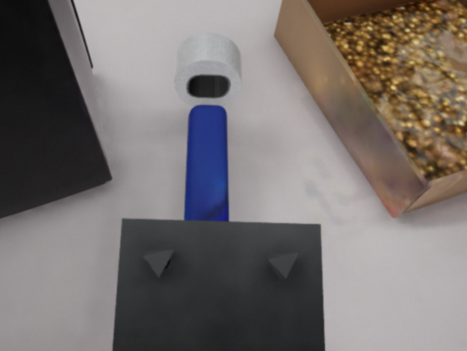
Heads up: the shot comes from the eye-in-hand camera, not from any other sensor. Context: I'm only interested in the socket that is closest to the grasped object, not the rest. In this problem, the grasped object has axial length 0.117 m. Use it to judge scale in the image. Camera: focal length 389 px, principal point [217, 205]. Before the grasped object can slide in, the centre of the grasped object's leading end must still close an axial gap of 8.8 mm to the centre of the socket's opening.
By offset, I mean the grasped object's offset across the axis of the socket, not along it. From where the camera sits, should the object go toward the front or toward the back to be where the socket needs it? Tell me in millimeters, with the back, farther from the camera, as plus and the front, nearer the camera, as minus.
-6.4 mm
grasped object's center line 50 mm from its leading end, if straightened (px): [207, 198]
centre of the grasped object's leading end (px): [207, 109]
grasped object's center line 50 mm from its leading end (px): [206, 197]

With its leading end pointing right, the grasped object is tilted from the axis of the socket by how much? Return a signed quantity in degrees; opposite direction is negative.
0
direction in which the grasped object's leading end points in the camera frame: [0.00, -0.88, 0.48]
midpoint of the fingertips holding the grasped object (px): [205, 308]
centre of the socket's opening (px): [208, 86]

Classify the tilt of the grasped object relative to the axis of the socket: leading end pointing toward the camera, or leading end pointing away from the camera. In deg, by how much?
away, 1°
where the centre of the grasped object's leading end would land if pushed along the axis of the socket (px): [207, 95]
